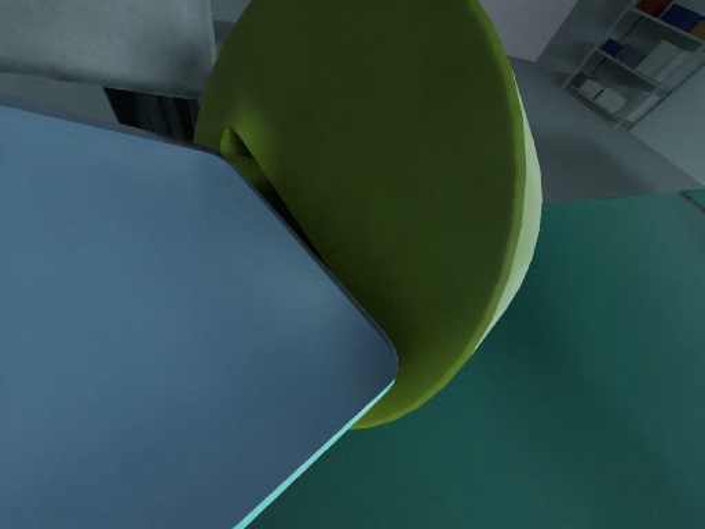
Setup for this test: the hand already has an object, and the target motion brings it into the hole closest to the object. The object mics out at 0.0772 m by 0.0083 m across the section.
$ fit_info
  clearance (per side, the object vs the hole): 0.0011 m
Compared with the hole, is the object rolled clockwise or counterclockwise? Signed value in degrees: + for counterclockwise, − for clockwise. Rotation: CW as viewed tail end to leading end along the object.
8.1
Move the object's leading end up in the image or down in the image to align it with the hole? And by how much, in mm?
6.6 mm up
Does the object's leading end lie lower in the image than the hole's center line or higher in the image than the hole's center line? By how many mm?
6.6 mm lower
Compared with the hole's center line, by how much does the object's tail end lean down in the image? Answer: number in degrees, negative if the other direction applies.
0.5
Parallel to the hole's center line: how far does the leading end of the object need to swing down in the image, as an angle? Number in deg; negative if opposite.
0.5
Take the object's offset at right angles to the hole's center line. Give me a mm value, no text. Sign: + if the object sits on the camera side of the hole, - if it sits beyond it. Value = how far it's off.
16.5
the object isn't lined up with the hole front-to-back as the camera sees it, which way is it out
forward, toward the camera
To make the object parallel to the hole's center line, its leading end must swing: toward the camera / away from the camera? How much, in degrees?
1.0 degrees toward
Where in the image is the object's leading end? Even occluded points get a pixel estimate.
(289, 239)
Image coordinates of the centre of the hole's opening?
(274, 213)
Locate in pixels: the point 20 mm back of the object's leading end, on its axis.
(200, 241)
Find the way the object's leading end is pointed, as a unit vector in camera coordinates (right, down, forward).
[0.60, -0.10, 0.79]
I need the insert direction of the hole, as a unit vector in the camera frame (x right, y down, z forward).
[0.62, -0.09, 0.78]
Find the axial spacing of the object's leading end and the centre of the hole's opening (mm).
7.7
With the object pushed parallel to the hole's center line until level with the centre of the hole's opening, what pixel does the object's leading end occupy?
(313, 239)
